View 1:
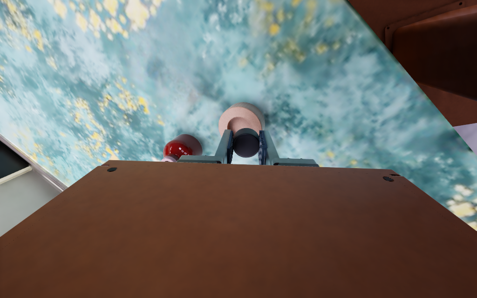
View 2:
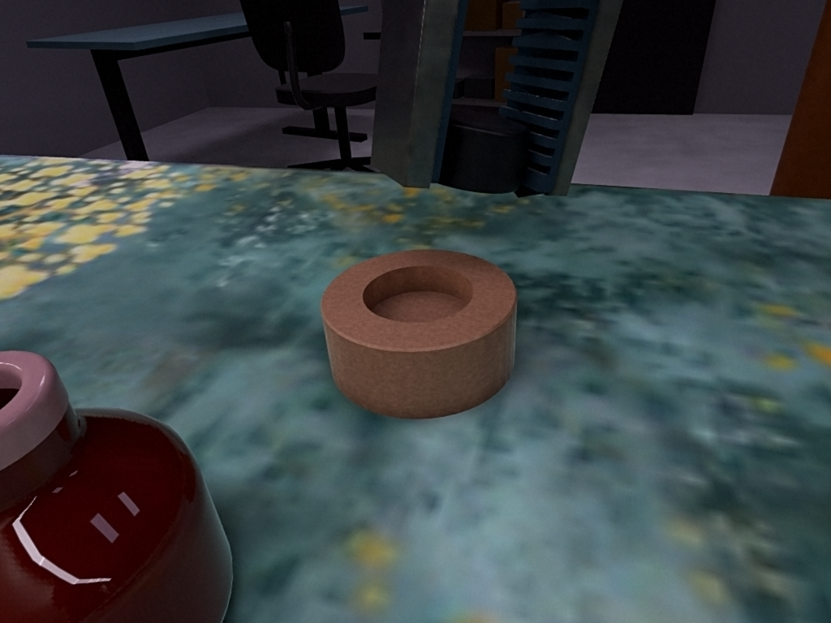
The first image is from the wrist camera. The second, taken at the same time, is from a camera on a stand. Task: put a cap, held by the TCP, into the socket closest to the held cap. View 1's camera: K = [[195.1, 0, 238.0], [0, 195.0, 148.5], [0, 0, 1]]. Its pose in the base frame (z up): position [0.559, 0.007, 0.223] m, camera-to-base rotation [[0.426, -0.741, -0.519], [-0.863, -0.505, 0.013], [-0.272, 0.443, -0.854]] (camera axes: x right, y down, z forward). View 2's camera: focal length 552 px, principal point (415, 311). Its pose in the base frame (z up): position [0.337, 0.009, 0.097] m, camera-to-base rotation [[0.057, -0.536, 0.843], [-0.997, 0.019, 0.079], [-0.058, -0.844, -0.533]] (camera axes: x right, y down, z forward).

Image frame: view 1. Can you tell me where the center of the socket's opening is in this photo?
(239, 129)
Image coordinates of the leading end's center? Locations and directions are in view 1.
(246, 140)
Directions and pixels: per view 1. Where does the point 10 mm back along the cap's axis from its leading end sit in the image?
(246, 144)
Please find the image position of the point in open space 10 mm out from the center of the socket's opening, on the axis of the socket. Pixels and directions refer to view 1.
(237, 132)
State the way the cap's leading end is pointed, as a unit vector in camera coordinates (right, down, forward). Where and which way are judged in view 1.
[0.04, -0.47, 0.88]
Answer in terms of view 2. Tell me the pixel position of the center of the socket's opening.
(418, 291)
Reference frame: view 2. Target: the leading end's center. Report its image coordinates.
(465, 177)
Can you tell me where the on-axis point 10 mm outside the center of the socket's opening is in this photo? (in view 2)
(415, 257)
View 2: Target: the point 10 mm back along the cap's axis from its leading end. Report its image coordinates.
(474, 135)
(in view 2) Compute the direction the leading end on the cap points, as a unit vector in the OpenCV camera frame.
[-0.16, 0.87, 0.46]
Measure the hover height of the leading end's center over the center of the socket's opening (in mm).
27.7 mm
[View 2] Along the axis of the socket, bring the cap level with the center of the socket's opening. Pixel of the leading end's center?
(466, 277)
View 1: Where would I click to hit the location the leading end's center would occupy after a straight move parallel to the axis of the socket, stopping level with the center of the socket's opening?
(252, 129)
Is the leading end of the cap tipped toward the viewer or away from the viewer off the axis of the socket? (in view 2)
Toward
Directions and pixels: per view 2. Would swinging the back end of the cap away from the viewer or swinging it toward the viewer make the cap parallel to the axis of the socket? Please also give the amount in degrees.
Toward, 5.0 deg
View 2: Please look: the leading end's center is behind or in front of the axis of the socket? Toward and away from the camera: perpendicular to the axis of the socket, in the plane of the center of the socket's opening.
Behind
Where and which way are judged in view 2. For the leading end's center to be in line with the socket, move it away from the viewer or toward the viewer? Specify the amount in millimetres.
Toward, 6.7 mm
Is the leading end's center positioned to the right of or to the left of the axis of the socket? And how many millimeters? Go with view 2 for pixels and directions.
Right, 13.0 mm
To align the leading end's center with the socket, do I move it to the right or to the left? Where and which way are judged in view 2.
Left
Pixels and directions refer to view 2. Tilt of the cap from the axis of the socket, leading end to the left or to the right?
Left
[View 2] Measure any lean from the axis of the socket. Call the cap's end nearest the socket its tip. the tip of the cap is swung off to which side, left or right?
left
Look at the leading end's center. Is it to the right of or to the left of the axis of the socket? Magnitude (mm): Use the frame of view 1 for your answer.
Right, 14.6 mm
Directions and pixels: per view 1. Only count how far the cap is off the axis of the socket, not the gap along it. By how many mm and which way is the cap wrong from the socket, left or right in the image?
14.6 mm right
